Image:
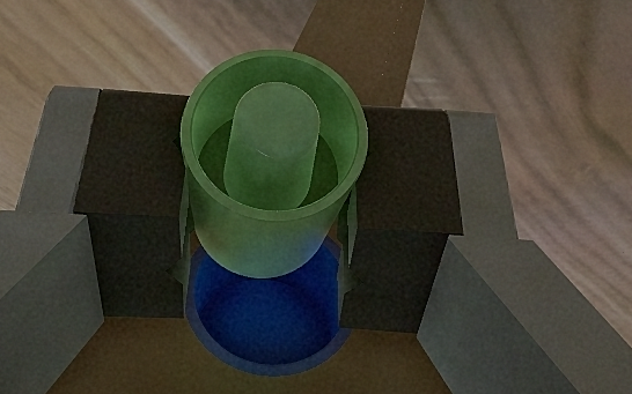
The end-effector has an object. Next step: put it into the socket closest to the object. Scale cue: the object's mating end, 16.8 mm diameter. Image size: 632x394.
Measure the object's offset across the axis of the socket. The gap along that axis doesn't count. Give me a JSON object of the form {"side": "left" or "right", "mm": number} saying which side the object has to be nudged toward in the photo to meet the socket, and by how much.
{"side": "right", "mm": 3}
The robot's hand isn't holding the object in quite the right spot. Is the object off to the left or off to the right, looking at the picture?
It's off to the left.
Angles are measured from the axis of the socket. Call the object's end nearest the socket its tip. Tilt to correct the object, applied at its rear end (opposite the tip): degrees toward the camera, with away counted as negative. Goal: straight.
-13°
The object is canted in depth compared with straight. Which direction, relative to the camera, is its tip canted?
Away from the camera
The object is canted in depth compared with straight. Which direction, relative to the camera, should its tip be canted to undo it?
Toward the camera
